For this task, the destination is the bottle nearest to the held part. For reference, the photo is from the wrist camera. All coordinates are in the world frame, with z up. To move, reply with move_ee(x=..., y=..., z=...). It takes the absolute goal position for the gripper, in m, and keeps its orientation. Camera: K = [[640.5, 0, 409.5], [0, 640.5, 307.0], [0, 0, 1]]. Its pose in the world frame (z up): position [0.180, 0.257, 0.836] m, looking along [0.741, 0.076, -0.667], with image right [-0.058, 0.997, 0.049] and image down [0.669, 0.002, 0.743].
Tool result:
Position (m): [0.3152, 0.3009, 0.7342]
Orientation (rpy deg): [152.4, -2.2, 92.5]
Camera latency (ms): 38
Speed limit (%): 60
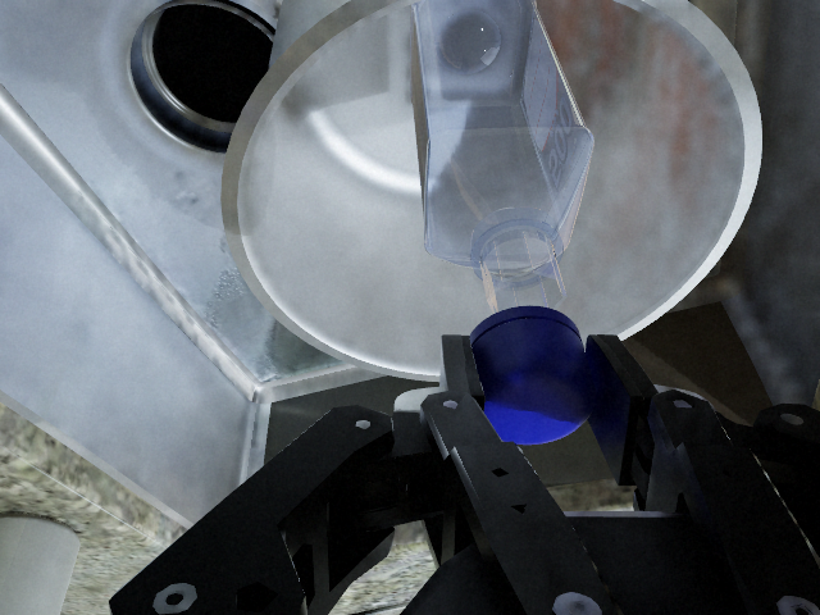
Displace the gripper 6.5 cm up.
move_ee(x=0.3152, y=0.3009, z=0.7992)

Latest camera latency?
38 ms

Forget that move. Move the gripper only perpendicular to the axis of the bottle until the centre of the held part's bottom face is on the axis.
move_ee(x=0.3295, y=0.3105, z=0.7342)
